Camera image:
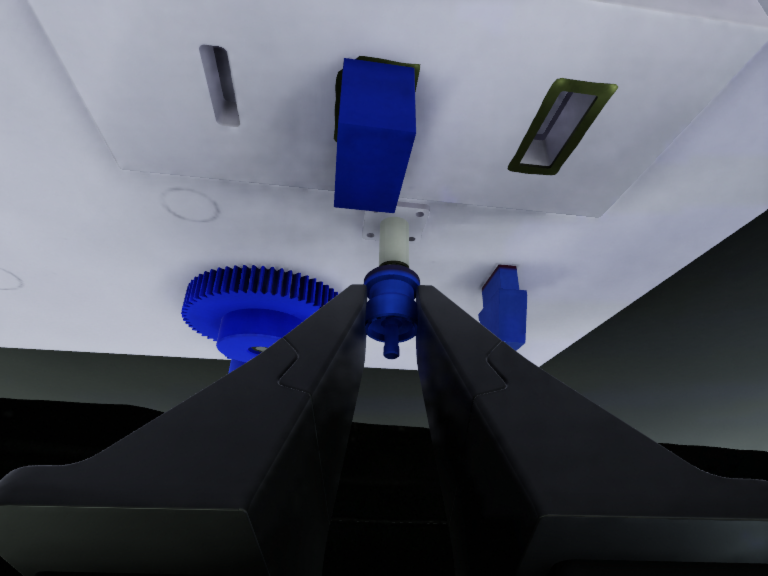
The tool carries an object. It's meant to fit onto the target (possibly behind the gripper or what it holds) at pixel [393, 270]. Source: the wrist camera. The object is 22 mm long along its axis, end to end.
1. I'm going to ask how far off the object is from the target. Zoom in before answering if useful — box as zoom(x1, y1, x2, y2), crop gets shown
zoom(320, 220, 520, 420)
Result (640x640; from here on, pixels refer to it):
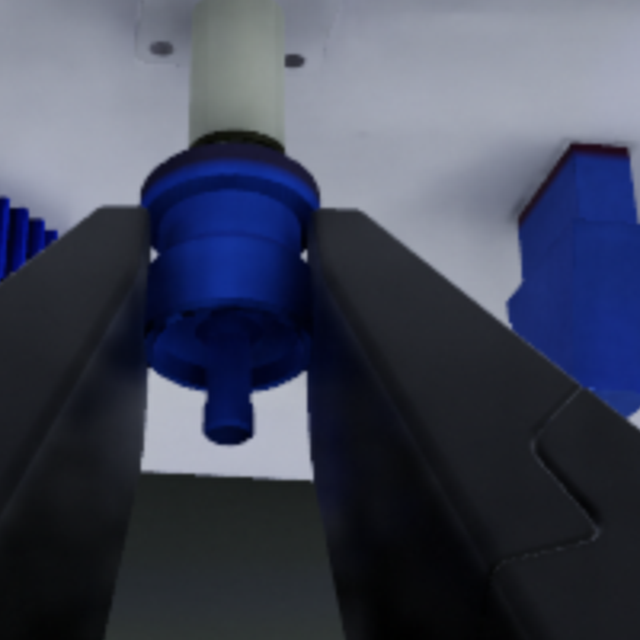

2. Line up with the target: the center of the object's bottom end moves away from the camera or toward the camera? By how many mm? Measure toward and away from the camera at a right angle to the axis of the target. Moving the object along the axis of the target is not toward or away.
away, 3.8 mm

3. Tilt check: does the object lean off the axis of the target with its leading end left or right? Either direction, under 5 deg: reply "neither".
neither

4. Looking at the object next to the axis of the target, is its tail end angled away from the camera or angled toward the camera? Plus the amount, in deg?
toward, 10 deg

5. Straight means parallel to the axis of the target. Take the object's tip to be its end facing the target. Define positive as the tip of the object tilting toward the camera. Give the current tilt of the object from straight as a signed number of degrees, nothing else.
-10

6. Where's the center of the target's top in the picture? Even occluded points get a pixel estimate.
(236, 160)

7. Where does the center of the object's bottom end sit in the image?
(230, 194)

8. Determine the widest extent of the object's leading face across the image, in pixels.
180 px

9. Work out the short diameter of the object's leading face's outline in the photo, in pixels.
109 px

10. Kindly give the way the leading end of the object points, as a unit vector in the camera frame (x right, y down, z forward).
[0.02, -0.79, 0.61]

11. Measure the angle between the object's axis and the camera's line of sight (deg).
51 deg

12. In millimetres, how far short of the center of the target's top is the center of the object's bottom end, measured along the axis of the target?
5.4 mm

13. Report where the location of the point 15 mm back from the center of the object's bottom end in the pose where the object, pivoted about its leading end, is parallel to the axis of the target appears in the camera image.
(229, 366)

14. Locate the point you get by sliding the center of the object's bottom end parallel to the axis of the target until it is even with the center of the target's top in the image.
(230, 138)

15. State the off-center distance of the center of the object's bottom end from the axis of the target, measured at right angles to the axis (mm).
3.8 mm
